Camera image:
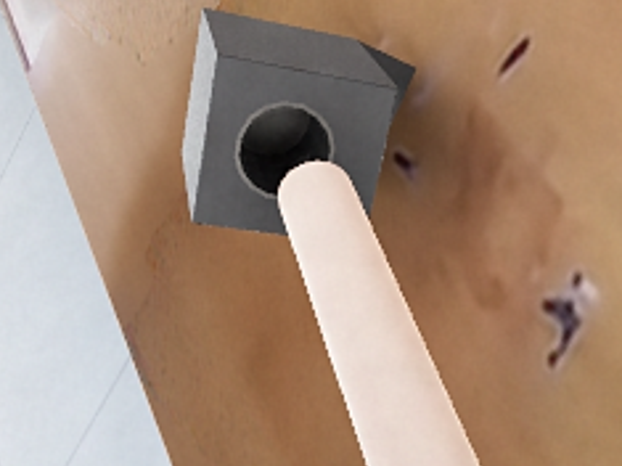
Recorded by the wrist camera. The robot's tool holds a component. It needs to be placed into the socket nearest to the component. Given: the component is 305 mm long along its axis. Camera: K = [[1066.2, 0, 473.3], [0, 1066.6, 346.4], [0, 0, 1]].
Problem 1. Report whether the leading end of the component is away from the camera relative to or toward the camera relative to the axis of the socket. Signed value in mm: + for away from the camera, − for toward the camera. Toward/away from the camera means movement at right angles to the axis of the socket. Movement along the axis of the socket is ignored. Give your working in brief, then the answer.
Leading end at (315, 194), socket at (285, 152)
Gap along the axis ≈ 15.6 mm
Pushed straight in, it lands at (300, 160)
Its miss has a component of 13.9 px away from the camera
Scale that way ≈ 6.24 px/mm
Offset = 13.9 / 6.24 = 2.2 mm
=> 2.2
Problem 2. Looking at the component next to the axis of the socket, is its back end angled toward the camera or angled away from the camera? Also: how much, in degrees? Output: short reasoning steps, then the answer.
If it were straight, the component would be seen about 21° from end-on
It's seen about 30° from end-on
Its back end leans 30 - 21 = 9° away from the camera, so its leading end points toward the camera
=> away, 9 deg
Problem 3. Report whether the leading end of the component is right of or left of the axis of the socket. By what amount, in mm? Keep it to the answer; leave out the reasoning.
right, 1.6 mm
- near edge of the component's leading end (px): (301, 163)
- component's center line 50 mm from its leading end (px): (410, 411)
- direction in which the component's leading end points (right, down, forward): [-0.32, -0.58, 0.75]
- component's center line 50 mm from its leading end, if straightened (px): (386, 354)
